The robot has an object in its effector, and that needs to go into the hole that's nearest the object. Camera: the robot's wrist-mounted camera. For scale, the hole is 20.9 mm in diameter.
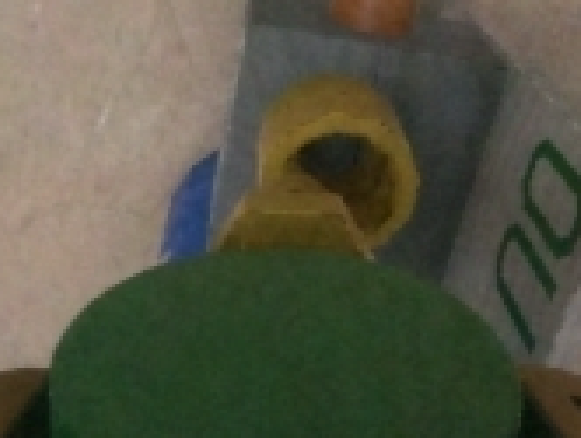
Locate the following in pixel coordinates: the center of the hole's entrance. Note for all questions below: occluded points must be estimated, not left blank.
(339,188)
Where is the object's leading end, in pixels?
(293,208)
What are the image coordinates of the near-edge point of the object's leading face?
(287,170)
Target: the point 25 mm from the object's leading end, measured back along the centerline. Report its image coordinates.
(289,274)
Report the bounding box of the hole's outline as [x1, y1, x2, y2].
[280, 134, 398, 239]
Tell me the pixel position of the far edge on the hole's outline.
(346,239)
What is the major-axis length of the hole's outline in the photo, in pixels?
120 px
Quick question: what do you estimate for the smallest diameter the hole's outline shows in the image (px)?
105 px
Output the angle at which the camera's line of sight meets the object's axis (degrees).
23.4°
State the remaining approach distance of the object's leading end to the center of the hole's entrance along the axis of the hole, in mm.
3.9 mm
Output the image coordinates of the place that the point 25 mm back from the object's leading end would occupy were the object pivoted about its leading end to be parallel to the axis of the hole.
(300,287)
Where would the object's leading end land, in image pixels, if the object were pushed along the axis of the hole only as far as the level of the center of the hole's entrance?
(292,197)
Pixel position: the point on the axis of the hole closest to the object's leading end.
(341,198)
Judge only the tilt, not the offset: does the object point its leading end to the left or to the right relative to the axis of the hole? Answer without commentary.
right
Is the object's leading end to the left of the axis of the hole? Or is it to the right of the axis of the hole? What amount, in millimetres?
left, 8.8 mm
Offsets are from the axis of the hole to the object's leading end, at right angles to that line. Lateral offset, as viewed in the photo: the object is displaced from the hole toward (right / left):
Left
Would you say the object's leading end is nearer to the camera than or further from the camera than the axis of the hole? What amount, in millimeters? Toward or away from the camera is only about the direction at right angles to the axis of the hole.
further, 0.5 mm
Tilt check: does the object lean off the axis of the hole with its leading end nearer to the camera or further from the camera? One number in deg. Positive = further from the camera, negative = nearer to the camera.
5.6
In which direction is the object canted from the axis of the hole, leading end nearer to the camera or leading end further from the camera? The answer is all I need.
further
